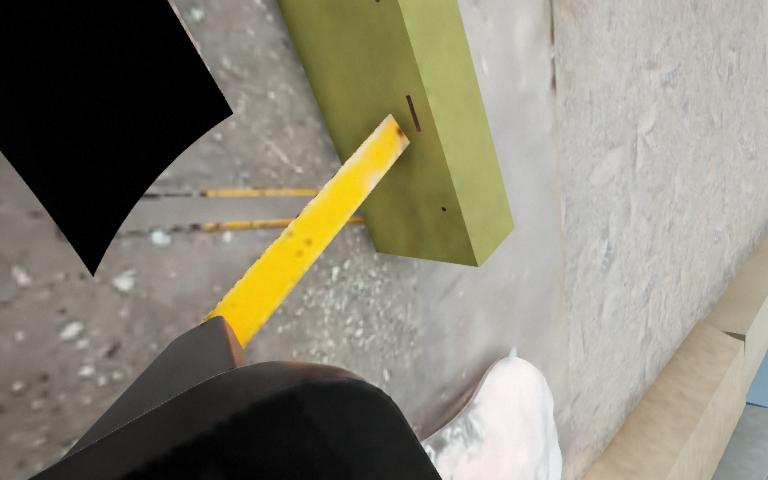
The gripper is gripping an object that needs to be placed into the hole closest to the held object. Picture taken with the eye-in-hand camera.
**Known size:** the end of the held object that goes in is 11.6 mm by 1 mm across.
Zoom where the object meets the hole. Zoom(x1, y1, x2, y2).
zoom(320, 50, 490, 220)
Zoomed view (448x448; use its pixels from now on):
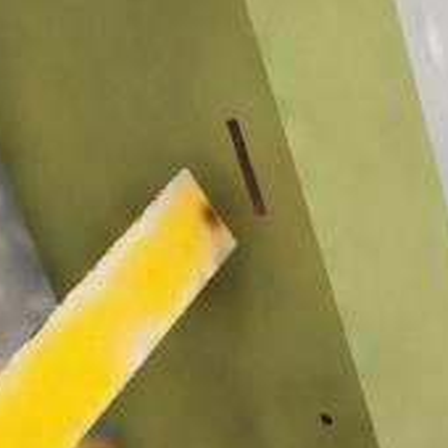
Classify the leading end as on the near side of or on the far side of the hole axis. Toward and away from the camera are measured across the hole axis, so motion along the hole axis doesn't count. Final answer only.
far side
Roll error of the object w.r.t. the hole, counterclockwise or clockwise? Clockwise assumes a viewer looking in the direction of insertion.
counterclockwise
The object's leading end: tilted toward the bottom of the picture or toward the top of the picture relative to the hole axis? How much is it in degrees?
9 deg up
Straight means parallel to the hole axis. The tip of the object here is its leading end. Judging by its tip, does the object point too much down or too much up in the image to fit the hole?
up
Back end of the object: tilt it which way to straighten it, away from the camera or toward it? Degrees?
Away from the camera, 8°
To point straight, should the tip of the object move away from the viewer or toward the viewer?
toward
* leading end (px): (210, 207)
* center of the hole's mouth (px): (246, 168)
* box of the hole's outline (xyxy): [227, 119, 266, 215]
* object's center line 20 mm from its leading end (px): (137, 294)
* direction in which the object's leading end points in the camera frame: [0.43, -0.63, 0.64]
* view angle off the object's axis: 40 deg
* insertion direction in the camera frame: [0.61, -0.54, 0.58]
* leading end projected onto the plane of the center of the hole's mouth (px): (224, 197)
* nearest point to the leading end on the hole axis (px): (232, 178)
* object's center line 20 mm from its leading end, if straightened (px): (106, 281)
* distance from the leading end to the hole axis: 6 mm
